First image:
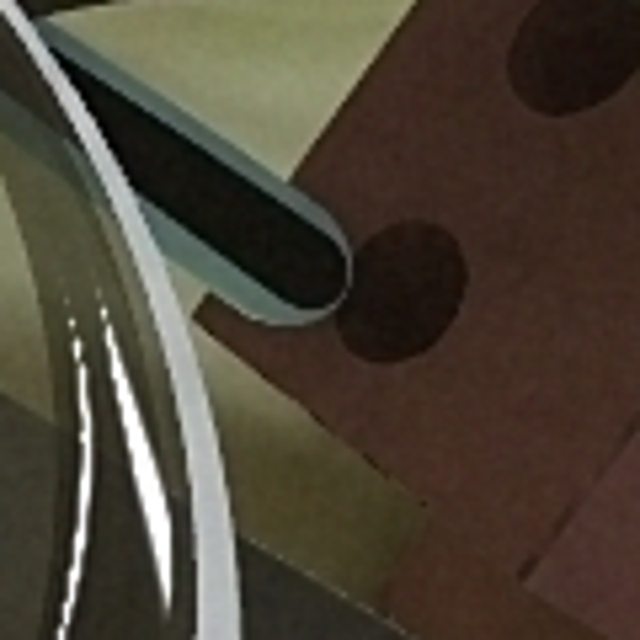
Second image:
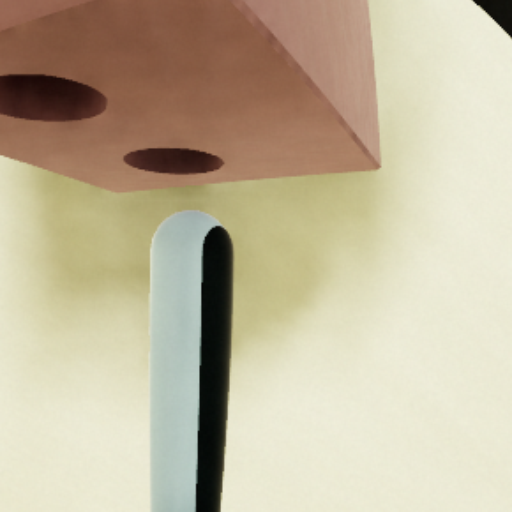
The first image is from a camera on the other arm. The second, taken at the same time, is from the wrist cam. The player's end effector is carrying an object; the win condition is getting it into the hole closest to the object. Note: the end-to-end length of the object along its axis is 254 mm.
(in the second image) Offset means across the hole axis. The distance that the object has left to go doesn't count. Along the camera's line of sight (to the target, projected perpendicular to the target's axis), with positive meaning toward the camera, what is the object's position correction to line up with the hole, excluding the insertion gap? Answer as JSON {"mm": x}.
{"mm": 3}
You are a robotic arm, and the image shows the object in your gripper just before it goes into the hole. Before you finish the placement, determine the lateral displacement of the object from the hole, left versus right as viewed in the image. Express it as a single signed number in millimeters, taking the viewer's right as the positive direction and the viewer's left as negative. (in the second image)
+3 mm
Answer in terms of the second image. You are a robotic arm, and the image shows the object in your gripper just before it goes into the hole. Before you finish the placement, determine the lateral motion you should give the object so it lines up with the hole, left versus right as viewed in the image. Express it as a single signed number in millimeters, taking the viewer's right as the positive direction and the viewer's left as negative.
-3 mm
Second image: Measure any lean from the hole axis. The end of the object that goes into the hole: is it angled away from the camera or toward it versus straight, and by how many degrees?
Away from the camera, 5°
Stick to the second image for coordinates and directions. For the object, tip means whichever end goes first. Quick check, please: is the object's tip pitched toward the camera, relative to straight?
No
